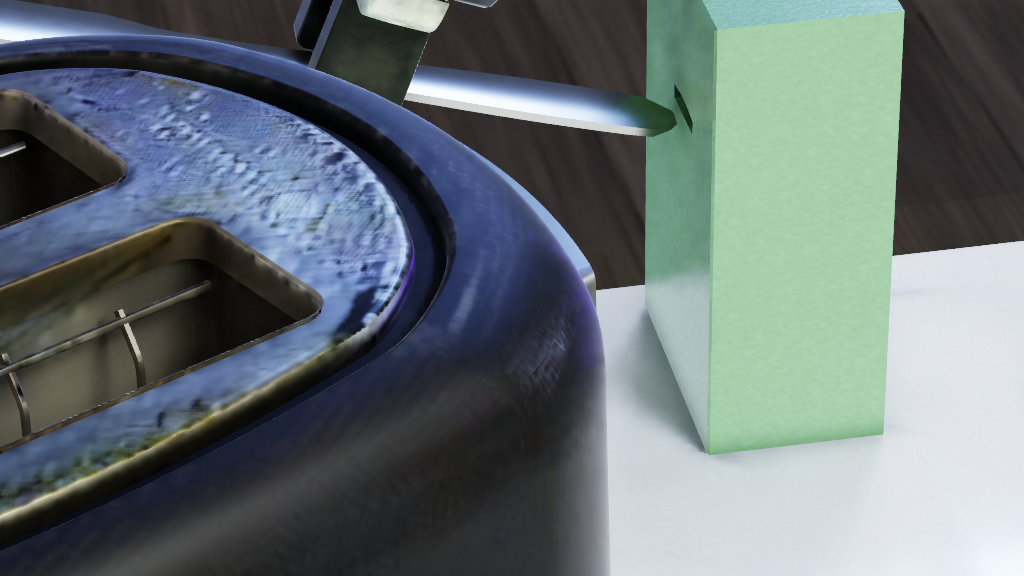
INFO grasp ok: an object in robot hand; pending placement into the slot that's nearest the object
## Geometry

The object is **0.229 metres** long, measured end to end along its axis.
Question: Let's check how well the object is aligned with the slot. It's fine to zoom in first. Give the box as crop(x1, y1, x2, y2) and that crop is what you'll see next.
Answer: crop(350, 0, 730, 380)
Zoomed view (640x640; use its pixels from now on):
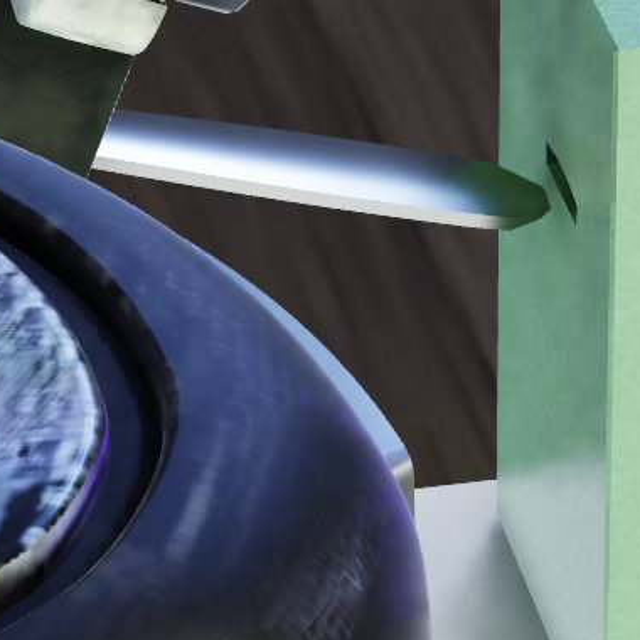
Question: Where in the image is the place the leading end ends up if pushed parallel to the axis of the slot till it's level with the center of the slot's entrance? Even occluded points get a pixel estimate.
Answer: (551, 200)
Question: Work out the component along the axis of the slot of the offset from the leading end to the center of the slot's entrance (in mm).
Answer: 1 mm
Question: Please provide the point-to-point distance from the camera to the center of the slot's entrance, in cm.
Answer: 80.9 cm
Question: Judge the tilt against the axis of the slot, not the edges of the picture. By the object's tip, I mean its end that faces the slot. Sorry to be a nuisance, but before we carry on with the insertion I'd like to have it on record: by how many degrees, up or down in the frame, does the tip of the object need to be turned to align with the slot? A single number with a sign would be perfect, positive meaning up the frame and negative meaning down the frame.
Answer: +13.6°
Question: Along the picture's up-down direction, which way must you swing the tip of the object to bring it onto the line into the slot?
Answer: Upward
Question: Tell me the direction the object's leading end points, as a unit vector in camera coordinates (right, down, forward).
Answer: [0.96, 0.13, 0.26]
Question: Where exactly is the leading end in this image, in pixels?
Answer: (544, 201)
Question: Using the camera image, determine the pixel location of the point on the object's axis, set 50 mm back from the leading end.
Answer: (192, 149)
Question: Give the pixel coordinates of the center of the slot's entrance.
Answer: (561, 180)
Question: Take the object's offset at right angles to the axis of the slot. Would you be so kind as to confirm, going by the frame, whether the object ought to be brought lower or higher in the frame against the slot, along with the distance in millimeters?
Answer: Higher, 3 mm
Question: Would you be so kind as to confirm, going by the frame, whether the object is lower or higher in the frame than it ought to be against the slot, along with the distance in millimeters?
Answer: Lower, 3 mm
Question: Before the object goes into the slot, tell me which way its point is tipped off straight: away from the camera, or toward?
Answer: Away
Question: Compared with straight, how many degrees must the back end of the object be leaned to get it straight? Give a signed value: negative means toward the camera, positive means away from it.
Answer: +6.5°
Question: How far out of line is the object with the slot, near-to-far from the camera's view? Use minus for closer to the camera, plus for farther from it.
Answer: +8 mm
